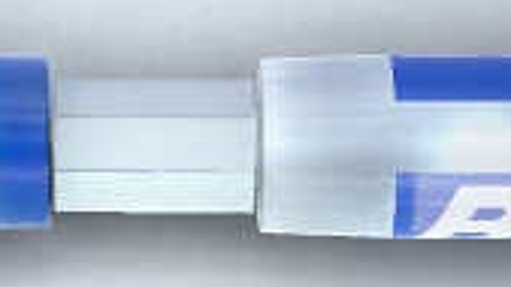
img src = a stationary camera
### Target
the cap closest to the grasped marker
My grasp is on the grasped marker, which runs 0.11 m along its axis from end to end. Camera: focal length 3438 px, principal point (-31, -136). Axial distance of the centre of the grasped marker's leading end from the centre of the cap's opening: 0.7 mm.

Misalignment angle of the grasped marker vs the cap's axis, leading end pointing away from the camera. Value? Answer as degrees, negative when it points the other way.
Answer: 0

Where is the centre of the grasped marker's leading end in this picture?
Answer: (56, 145)

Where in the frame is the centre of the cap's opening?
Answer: (48, 141)

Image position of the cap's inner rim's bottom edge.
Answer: (49, 219)

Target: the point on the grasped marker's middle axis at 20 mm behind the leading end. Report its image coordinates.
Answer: (272, 146)

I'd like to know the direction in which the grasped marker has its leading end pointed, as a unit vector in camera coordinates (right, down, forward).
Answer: [-1.00, 0.00, 0.04]

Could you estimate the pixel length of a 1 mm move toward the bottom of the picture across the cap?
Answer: 10.8

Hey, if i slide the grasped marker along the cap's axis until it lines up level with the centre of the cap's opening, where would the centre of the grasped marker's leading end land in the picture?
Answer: (48, 145)
